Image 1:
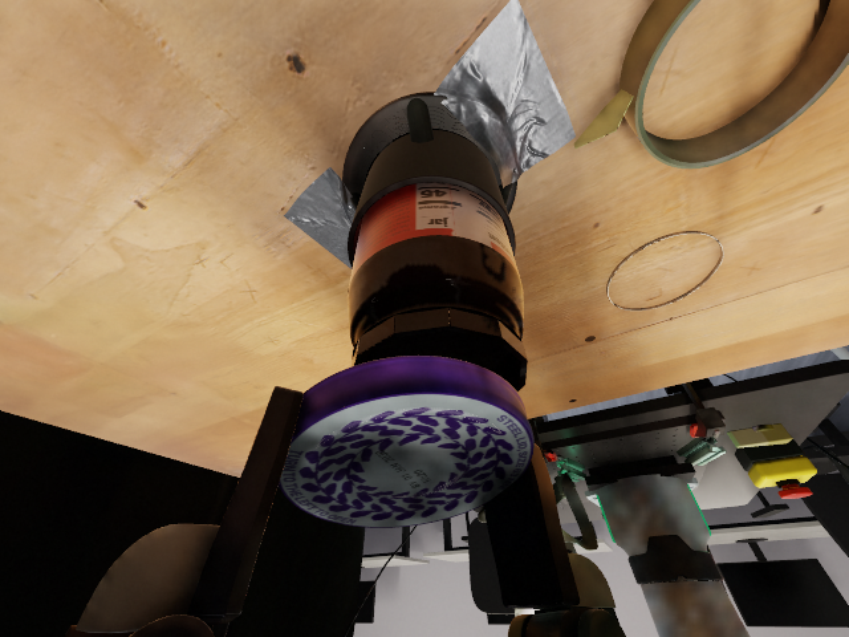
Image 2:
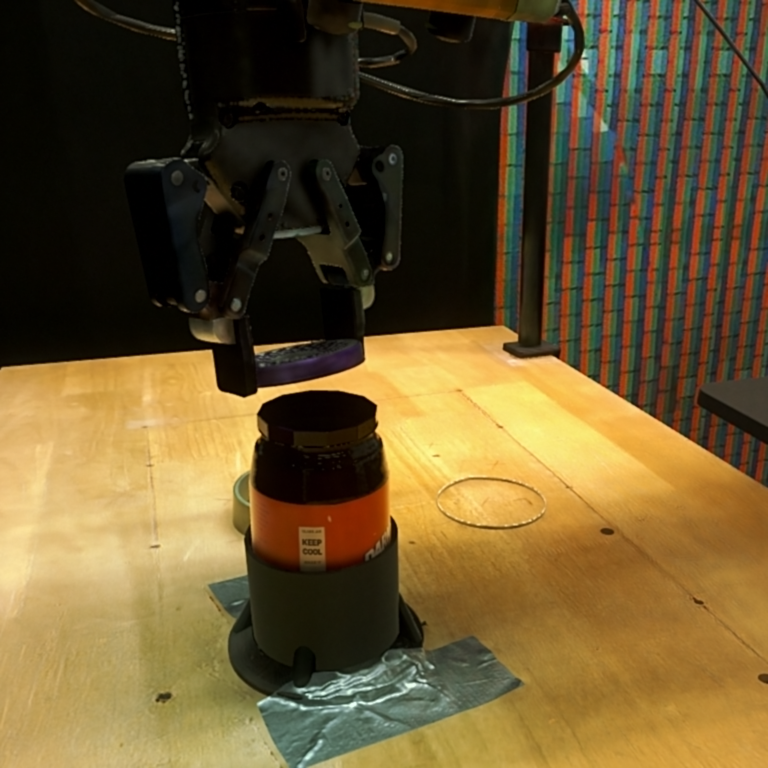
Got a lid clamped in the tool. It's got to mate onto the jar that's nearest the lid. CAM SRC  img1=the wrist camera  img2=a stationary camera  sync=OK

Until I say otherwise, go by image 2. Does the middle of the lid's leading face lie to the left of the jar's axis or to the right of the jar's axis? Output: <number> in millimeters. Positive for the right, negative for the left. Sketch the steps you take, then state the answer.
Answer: Leading end at [297, 372], jar at [317, 409]
Gap along the axis ≈ 22.1 mm
Pushed straight on, it lands at [298, 415]
Its miss has a component of 19.1 px to the left
Scale that way ≈ 2.05 px/mm
Offset = 19.1 / 2.05 = 9.3 mm
Answer: -9.3
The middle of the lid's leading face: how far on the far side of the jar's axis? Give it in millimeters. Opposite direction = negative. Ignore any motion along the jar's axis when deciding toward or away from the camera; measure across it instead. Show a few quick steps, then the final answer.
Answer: Image 2: leading end at [297, 372], jar at [317, 409]
Image 1: leading end at [407, 442], jar at [438, 383]
Let g be the gap along the axis, d the offset away from image 2's camera, and s the offset to the right in image 2
s ≈ -9.3 mm
In image 2 it looks 18.2 mm out along the axis: 0.94 g + 0.35 d = 18.2
In image 1 it looks -9.5 mm across the axis (right is positive): 0.96 d + 0.28 s = -9.5
Solving: g = 22.0 mm, d = -7.2 mm
Answer: -7.2
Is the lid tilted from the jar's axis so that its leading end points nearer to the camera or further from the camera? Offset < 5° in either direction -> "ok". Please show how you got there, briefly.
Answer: If it were straight, the lid would be seen about 72° from end-on
It's seen about 82° from end-on
Its tail end leans 82 - 72 = 10° further from the camera, so its leading end points nearer to the camera
Answer: nearer
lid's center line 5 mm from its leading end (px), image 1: [408, 459]
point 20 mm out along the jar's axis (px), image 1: [441, 442]
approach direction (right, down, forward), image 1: [-0.01, -0.74, 0.67]
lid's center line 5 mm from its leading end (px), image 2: [295, 361]
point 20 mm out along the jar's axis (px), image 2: [316, 371]
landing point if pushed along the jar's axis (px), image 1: [408, 373]
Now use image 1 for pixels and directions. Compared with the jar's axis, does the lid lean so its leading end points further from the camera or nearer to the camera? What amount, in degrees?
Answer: further, 11°
